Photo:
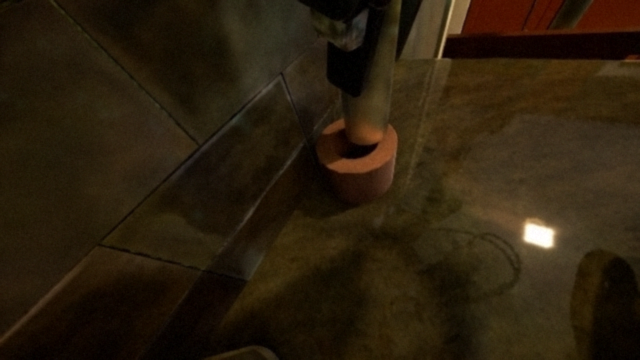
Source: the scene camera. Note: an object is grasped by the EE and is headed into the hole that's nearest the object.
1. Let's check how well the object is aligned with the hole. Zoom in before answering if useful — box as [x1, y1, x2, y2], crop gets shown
[300, 80, 430, 210]
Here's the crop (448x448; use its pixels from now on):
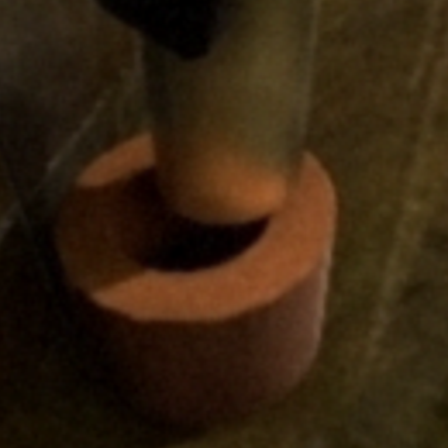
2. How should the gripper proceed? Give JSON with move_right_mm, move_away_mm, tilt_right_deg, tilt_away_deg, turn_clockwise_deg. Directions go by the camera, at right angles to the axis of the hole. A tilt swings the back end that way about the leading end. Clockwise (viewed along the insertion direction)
{"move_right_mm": -8.8, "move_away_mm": -7.1, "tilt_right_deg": -2, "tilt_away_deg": 1, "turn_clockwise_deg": 0}
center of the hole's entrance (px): (187, 210)
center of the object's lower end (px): (227, 176)
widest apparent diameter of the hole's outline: 166 px
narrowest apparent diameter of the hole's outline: 114 px
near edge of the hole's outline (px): (190, 272)
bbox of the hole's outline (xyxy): [107, 155, 271, 272]
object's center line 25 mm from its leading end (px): (226, 70)
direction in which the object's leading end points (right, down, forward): [0.21, 0.55, 0.81]
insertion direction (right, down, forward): [0.23, 0.56, 0.80]
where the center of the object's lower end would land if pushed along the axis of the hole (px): (227, 181)
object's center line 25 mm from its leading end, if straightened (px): (222, 70)
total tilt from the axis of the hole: 2°
